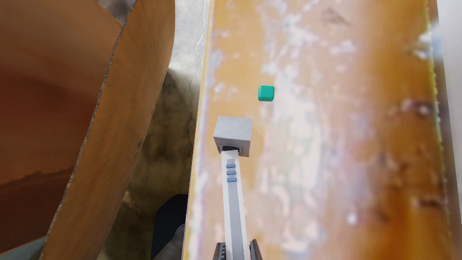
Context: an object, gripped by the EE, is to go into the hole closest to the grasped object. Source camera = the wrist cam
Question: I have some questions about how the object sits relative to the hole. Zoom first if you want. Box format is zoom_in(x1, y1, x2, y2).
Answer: zoom_in(160, 120, 260, 220)
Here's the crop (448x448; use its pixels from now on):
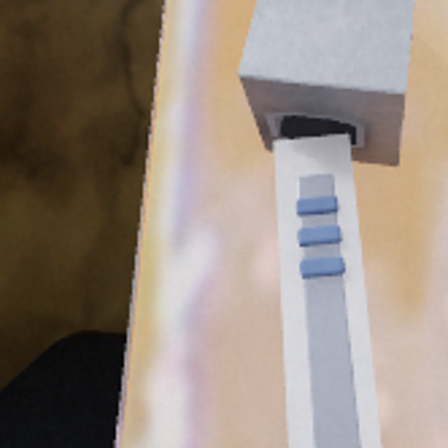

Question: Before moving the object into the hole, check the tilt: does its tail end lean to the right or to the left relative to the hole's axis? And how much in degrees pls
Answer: right, 14°

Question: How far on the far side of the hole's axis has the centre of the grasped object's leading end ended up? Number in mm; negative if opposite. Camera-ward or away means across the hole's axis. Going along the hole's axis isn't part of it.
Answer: +1.9

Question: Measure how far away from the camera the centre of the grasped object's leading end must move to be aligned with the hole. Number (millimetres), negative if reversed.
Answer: -1.9
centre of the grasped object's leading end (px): [312, 145]
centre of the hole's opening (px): [315, 130]
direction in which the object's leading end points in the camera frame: [-0.08, -0.84, 0.54]
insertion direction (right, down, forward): [0.16, -0.84, 0.52]
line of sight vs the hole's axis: 66°
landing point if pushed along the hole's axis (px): [314, 133]
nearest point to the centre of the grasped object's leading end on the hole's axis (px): [313, 142]
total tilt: 14°
